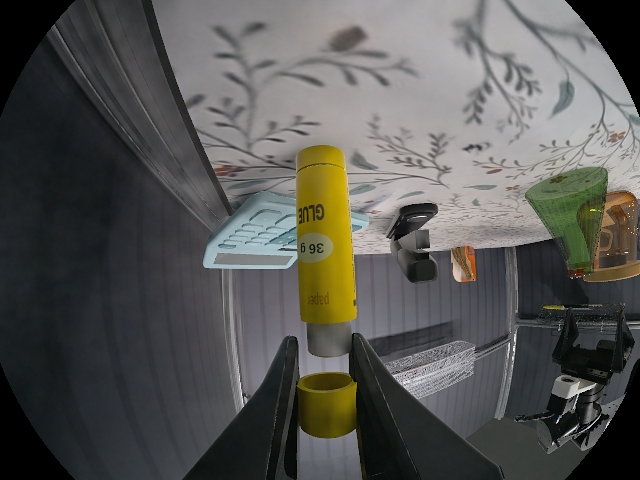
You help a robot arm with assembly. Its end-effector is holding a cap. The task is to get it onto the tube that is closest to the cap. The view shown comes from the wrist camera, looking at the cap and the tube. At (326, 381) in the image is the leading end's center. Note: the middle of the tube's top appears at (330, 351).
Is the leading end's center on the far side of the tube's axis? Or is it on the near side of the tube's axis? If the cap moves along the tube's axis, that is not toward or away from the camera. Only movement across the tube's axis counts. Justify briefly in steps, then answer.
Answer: Leading end at (326, 381), tube at (330, 351)
Gap along the axis ≈ 10.9 mm
Pushed straight on, it lands at (325, 357)
Its miss has a component of 6.5 px to the near side
Scale that way ≈ 0.73 px/mm
Offset = 6.5 / 0.73 = 8.9 mm
=> near side

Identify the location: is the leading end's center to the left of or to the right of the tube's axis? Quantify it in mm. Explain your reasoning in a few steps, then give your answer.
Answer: Leading end at (326, 381), tube at (330, 351)
Gap along the axis ≈ 10.9 mm
Pushed straight on, it lands at (325, 357)
Its miss has a component of 4.8 px left
Scale that way ≈ 2.35 px/mm
Offset = 4.8 / 2.35 = 2.0 mm
=> 2.0 mm left

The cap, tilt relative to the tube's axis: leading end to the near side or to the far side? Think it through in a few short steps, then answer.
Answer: Leading end at (326, 381)
20 mm back along its center line: (329, 420)
If it were straight, that would be at (328, 418)
The difference has a component of 1.8 px to the near side
At about 1.18 px/mm, that's 1.8 / 1.18 = 1.5 mm
Its rear end leans asin(1.5 / 20) = 4° that way, so its leading end points to the far side
=> far side

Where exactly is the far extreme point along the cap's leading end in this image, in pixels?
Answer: (326, 371)

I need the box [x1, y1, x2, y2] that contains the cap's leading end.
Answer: [295, 371, 357, 392]

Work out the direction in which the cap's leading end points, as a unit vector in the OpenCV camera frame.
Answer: [-0.06, -0.97, 0.23]
